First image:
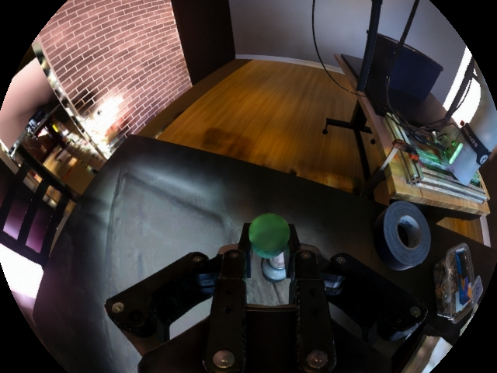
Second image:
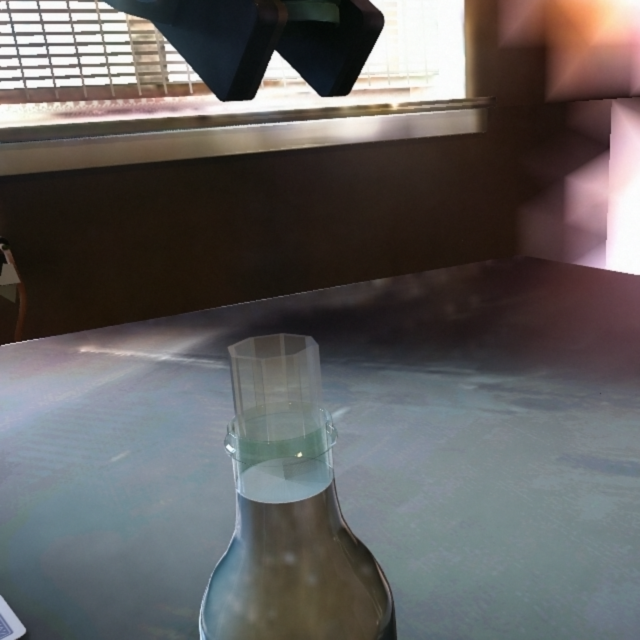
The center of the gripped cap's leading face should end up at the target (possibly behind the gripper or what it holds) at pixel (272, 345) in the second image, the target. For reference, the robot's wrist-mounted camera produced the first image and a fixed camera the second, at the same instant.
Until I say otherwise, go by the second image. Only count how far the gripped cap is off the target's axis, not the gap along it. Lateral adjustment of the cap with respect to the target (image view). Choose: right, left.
Left
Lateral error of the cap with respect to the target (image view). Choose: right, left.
Right
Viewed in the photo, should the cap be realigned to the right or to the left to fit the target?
Left
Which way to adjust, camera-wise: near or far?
Near.
